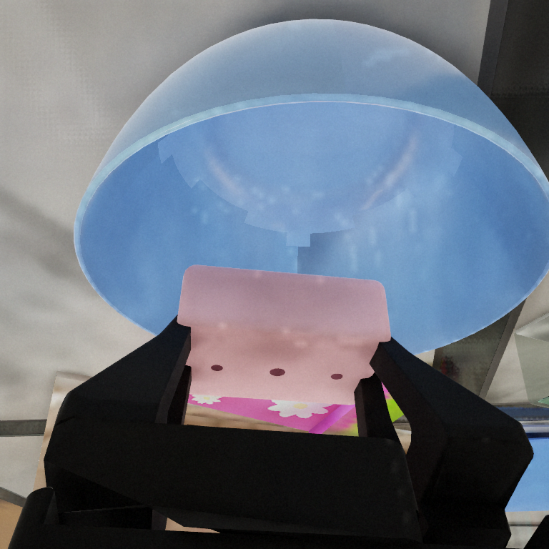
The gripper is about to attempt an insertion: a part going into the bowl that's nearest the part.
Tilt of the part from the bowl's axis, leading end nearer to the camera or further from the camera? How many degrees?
Further, 6°

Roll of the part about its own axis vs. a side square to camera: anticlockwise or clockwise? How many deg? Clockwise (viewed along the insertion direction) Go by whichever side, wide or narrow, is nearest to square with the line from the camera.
Clockwise, 7°

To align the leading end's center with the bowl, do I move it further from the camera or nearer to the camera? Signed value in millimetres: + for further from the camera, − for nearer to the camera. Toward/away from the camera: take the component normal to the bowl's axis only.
-14

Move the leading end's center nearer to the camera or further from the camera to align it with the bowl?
Nearer
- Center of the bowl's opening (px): (311, 277)
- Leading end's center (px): (278, 308)
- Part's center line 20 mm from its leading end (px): (277, 359)
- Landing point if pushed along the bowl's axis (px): (278, 298)
